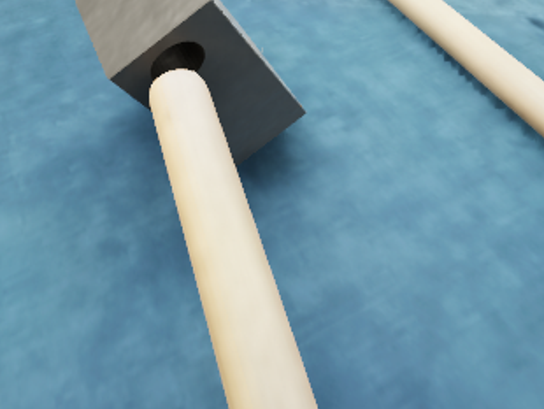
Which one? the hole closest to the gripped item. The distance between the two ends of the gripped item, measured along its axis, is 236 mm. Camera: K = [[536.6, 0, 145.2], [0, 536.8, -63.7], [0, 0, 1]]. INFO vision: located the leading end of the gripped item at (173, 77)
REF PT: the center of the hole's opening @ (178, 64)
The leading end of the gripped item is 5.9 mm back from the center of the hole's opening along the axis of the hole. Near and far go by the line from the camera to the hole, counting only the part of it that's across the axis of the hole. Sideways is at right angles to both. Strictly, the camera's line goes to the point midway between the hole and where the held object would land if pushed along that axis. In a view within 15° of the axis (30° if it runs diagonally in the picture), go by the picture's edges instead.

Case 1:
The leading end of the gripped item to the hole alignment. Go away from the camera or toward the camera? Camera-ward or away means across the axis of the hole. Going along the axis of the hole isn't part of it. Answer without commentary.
away

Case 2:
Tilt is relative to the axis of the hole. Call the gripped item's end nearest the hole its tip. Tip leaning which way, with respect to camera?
Toward the camera.

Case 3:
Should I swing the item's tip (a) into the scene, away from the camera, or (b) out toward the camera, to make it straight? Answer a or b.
a

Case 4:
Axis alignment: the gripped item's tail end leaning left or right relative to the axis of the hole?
left

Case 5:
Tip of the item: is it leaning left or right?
Right.

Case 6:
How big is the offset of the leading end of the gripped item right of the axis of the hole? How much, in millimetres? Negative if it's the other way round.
-2.8

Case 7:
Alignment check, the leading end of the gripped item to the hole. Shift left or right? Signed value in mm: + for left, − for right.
-2.8

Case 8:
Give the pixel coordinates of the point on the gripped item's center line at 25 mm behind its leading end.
(201, 178)

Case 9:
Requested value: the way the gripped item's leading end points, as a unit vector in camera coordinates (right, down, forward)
[-0.22, -0.72, 0.66]

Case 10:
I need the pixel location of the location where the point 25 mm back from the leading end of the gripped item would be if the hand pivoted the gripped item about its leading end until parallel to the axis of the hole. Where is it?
(219, 161)

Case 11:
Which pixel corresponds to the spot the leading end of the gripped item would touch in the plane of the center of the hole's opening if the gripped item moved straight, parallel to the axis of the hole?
(164, 61)

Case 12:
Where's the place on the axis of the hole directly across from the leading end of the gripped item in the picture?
(187, 80)
